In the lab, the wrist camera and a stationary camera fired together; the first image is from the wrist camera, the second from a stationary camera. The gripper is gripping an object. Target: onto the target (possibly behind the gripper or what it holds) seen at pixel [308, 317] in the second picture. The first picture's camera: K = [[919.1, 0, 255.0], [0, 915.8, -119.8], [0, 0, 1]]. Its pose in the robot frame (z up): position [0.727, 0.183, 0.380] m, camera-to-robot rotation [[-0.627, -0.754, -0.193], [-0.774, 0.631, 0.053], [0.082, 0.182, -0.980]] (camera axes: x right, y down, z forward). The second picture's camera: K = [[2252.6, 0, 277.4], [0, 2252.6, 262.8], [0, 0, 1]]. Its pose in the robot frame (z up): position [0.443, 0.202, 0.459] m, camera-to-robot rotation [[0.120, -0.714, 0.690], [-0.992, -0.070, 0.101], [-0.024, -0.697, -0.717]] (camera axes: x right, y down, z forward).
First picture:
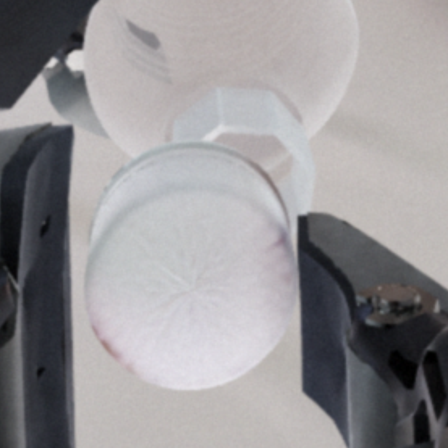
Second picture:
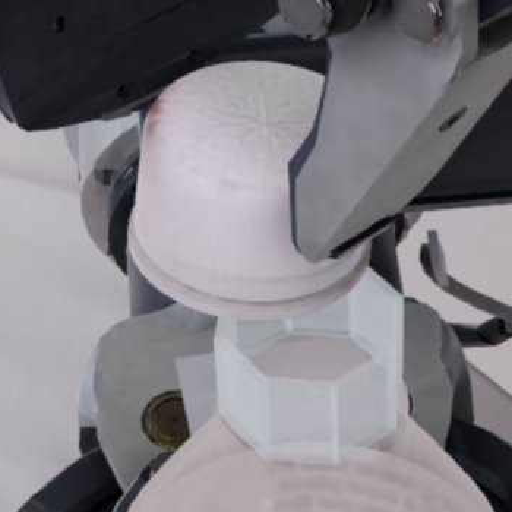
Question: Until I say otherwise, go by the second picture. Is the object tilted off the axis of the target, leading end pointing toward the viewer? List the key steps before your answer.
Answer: If it were straight, the object would be seen about 45° from end-on
It's seen about 51° from end-on
Its tail end leans 51 - 45 = 6° away from the viewer, so its leading end points toward the viewer
Answer: yes

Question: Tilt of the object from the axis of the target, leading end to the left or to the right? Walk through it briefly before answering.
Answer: Leading end at (249, 240)
10 mm back along its center line: (254, 183)
If it were straight, that would be at (247, 187)
The difference has a component of 7.7 px to the right
At about 7.42 px/mm, that's 7.7 / 7.42 = 1.0 mm
Its tail end leans asin(1.0 / 10) = 6° that way, so its leading end points to the left
Answer: left

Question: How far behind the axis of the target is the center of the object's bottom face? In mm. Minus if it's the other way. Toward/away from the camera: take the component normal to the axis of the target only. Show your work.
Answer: The second picture: leading end at (249, 240), target at (308, 317)
The first picture: leading end at (190, 237), target at (242, 193)
Let g be the gap along the axis, d the offset away from the second picture's camera, and s the offset to the right in the second picture
s ≈ -7.8 mm
In the second picture it looks 10.9 mm out along the axis: 0.68 g + 0.73 d + 0.01 s = 10.9
In the first picture it looks 5.7 mm out along the axis: 0.49 g - 0.66 d - 0.57 s = 5.7
Solving: g = 10.1 mm, d = 5.6 mm
Answer: +5.6

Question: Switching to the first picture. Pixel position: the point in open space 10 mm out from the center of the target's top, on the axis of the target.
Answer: (246, 224)

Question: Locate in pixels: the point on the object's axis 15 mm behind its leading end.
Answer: (191, 280)

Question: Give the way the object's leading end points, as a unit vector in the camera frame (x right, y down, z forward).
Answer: [-0.08, -0.04, 1.00]

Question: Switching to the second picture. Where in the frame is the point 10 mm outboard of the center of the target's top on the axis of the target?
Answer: (307, 267)

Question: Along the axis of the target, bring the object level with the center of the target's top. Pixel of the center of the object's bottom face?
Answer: (251, 290)

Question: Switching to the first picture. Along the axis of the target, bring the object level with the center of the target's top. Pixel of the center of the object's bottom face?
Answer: (189, 205)

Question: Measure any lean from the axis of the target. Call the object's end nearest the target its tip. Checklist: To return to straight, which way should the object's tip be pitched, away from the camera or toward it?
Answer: The tip should be pitched 8° toward the camera.

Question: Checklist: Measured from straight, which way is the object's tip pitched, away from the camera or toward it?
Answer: The tip is pitched 8° away from the camera.
